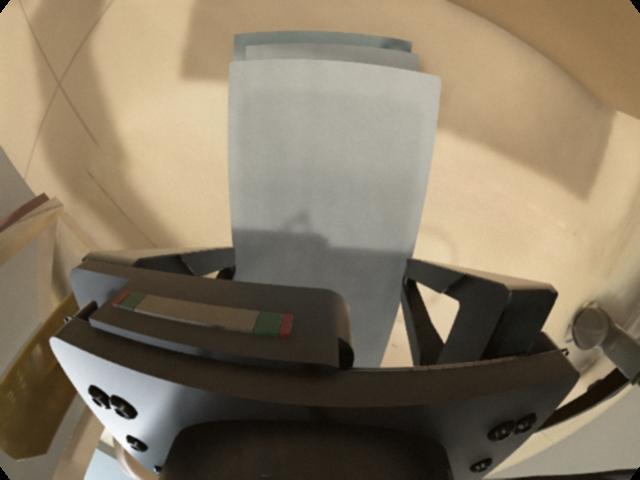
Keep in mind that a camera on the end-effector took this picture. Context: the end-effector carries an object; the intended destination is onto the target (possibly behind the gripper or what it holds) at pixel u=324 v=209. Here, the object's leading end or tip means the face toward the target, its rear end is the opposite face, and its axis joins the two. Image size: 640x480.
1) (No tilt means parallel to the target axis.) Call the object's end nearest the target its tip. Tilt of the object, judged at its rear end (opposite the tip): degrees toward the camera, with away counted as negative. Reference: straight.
5°
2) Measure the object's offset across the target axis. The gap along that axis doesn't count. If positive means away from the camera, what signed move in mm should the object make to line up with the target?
-14.2 mm
